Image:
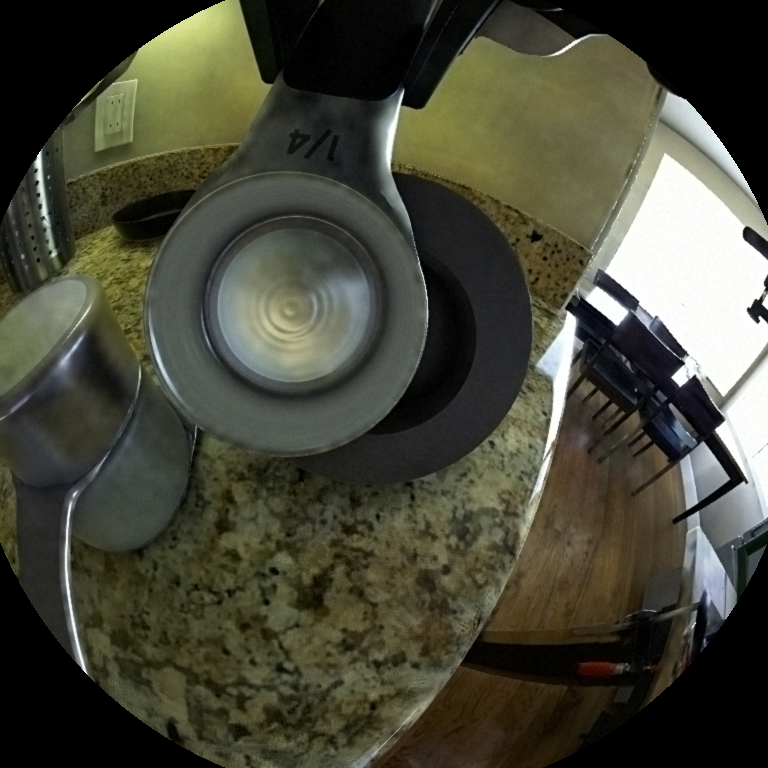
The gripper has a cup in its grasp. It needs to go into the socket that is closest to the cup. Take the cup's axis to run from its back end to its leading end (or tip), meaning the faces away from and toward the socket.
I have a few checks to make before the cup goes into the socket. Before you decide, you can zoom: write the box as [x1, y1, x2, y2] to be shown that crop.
[130, 60, 600, 530]
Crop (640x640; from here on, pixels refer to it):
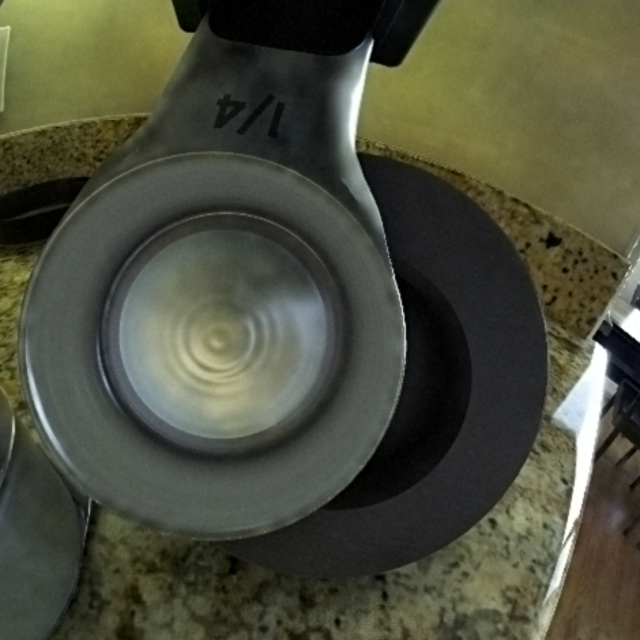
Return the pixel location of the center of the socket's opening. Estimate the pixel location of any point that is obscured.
(339, 386)
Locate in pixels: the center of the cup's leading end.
(219, 337)
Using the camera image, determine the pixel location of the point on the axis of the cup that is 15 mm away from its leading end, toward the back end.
(206, 349)
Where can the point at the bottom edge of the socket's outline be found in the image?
(340, 510)
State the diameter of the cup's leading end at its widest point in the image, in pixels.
257
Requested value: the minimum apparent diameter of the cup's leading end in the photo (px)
253
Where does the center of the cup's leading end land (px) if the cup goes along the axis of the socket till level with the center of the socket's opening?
(228, 334)
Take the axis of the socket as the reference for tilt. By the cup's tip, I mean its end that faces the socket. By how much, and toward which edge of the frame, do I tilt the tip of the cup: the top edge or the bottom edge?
4° toward the bottom edge
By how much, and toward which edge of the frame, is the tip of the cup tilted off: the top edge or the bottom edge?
4° toward the top edge
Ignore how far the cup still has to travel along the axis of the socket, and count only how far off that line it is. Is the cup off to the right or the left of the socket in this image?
The left
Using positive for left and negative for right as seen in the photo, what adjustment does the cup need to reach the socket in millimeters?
-24 mm
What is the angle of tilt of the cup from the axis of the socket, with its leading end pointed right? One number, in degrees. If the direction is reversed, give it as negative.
-5
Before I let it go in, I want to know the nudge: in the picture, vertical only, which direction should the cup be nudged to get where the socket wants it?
Down
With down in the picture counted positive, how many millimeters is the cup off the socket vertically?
-12 mm
